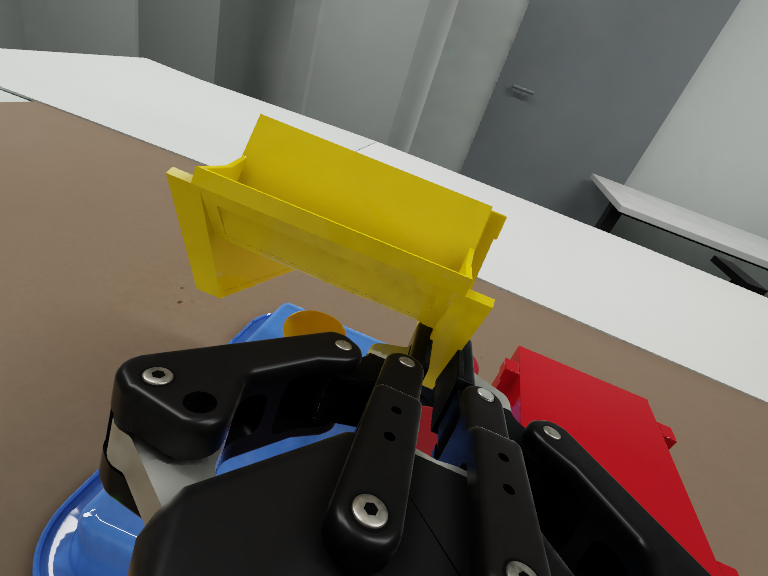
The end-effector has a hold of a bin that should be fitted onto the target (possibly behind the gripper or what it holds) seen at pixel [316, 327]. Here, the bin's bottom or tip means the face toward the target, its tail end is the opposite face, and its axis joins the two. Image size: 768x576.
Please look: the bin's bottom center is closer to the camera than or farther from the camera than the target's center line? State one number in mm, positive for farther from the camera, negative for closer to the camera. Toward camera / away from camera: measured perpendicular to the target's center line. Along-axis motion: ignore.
-0.3

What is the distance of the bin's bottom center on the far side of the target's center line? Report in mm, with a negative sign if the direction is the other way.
-0.3

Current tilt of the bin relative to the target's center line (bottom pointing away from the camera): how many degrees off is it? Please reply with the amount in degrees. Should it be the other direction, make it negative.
-18

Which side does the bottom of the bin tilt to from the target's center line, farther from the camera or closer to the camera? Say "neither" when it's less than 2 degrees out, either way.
Closer

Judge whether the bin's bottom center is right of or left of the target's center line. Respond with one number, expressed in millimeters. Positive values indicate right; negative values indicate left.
+14.0

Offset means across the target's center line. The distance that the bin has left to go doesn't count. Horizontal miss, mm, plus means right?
14.0 mm

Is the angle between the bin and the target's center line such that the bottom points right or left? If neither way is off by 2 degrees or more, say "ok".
Left

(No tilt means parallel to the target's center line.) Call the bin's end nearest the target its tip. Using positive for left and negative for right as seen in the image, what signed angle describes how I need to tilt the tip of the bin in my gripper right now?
-4°

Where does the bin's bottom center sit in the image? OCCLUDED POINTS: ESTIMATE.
(347, 303)

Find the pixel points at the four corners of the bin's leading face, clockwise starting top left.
(194, 289), (302, 256), (434, 312), (432, 390)

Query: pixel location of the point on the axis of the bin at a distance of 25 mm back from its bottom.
(362, 264)

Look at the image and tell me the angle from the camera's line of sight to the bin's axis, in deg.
74

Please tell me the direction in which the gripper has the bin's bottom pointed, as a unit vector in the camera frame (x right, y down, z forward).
[-0.37, 0.91, 0.21]

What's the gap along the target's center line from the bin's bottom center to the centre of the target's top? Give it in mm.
23.5 mm

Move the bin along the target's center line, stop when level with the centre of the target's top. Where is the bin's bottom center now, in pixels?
(338, 333)

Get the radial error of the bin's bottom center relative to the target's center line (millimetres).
14.0
